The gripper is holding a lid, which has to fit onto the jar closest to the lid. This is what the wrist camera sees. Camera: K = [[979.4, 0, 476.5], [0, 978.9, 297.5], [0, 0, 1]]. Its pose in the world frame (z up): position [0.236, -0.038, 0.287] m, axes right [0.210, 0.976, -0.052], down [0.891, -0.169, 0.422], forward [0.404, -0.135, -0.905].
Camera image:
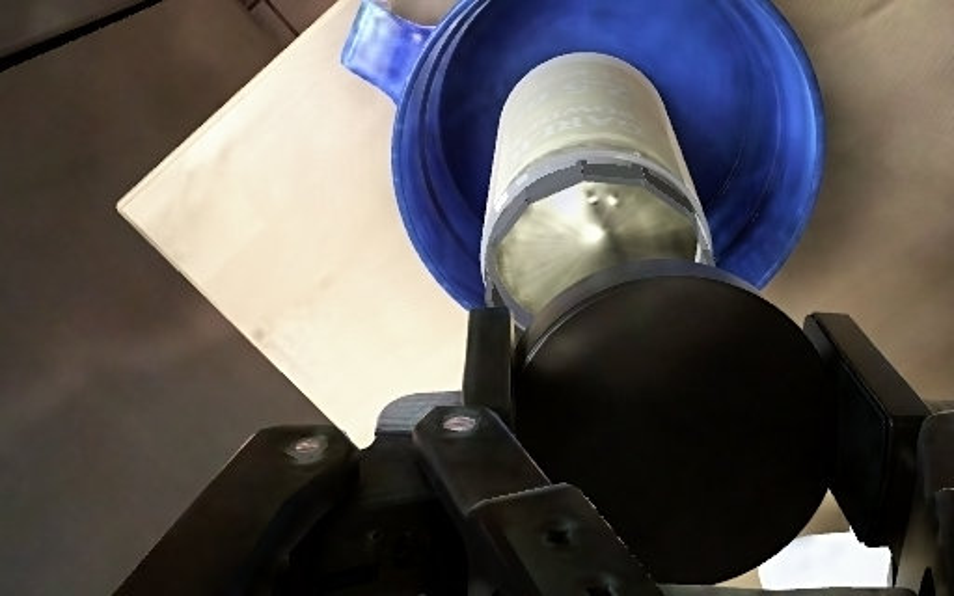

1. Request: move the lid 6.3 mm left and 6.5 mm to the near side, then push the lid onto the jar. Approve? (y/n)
No. Tilt the lid's tail end 5.5° left and 11.2° to the far side, pivoting on its leading end. Then make that move, and guide it straight on.

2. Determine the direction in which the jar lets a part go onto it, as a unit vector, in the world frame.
[0.00, 0.00, -1.00]

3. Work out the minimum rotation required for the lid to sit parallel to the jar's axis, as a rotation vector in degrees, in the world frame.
[5, 11, 0]

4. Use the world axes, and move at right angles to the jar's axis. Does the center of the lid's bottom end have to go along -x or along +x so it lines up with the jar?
-x

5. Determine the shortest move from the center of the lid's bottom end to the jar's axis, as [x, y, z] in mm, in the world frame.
[-6.4, -6.4, 0.0]

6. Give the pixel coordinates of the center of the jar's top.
(598, 284)

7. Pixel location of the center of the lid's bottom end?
(657, 410)

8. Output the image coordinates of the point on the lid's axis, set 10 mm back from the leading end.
(669, 431)

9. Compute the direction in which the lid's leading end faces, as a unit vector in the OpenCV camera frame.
[0.00, -0.22, 0.97]

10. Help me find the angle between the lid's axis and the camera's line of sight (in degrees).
22.0

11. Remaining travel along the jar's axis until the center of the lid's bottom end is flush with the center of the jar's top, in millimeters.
39.6 mm

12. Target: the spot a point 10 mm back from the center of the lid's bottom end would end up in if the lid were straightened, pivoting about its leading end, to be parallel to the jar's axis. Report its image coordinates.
(665, 444)

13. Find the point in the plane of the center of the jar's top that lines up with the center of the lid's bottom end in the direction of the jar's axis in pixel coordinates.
(635, 307)
